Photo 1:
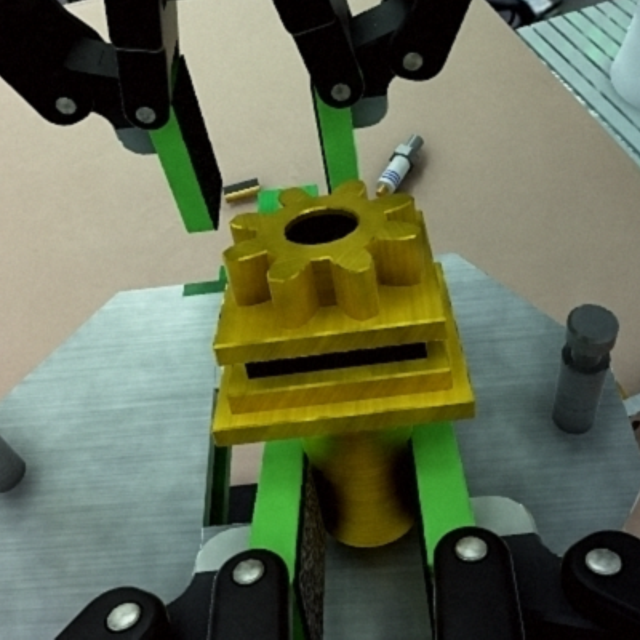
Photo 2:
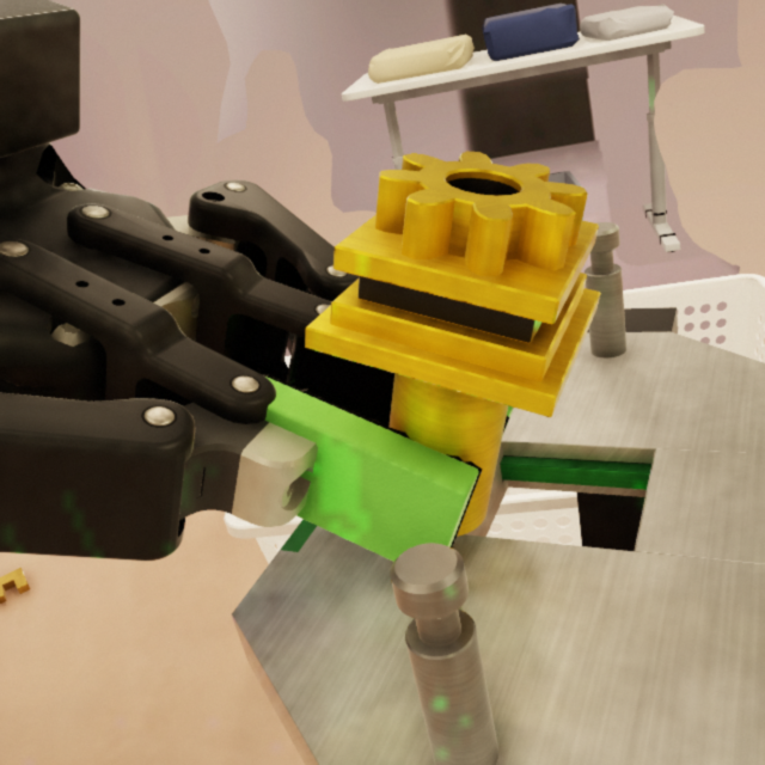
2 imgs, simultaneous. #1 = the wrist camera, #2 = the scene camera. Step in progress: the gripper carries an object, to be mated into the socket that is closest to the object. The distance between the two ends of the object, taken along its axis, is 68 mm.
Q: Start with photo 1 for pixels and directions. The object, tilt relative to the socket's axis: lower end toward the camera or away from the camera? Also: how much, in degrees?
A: 16° toward
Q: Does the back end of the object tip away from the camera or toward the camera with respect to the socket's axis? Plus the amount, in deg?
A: 16° away
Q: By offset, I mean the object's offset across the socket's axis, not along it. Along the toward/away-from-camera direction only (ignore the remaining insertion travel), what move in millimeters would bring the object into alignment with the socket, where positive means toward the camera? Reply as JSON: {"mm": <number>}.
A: {"mm": -25.2}
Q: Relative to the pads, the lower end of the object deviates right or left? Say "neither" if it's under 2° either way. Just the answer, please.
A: neither
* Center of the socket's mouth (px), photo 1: (283, 445)
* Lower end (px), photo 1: (369, 503)
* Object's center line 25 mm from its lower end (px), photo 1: (354, 416)
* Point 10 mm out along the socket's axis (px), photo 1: (275, 424)
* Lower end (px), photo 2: (434, 501)
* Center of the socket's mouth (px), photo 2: (559, 489)
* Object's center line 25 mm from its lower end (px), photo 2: (449, 401)
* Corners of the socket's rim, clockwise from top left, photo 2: (501, 441), (655, 448), (634, 550), (456, 532)
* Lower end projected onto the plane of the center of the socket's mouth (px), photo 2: (441, 537)
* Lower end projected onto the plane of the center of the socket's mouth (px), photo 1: (373, 521)
